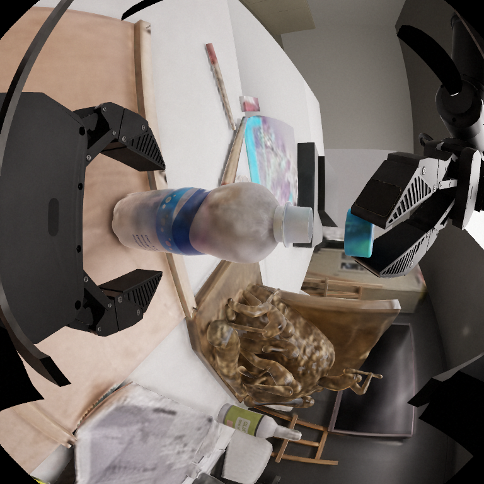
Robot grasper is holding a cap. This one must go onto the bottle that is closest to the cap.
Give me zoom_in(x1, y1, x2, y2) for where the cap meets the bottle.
zoom_in(280, 170, 400, 290)
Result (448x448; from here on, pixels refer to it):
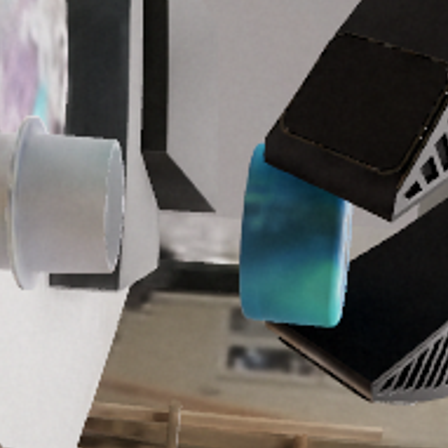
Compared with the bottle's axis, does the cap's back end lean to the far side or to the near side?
Near side
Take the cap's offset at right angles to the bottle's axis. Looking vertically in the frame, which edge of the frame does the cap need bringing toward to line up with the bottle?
The top edge
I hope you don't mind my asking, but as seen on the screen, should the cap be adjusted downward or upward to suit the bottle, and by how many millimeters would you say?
Upward, 3.0 mm
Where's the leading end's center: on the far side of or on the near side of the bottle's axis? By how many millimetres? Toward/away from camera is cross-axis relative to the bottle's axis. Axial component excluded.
Can't tell exactly from this view: probably between 6.0 mm to the near side and 7.0 mm to the far side. I'd look again from closer, or from another side.
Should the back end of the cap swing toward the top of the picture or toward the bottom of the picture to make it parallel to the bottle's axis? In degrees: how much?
1 deg up
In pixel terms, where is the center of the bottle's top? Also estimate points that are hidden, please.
[114, 206]
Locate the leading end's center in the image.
[255, 230]
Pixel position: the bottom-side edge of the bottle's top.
[111, 274]
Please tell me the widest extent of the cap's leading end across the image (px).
175
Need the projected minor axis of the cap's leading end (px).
26
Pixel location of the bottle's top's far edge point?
[123, 207]
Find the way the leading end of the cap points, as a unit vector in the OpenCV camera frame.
[-0.80, -0.10, 0.59]
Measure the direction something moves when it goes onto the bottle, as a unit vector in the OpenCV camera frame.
[-0.90, -0.07, 0.44]
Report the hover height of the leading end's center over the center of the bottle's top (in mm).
26.6
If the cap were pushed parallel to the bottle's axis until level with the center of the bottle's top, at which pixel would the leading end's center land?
[110, 222]
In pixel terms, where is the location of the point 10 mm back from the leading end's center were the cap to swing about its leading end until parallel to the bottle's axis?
[309, 234]
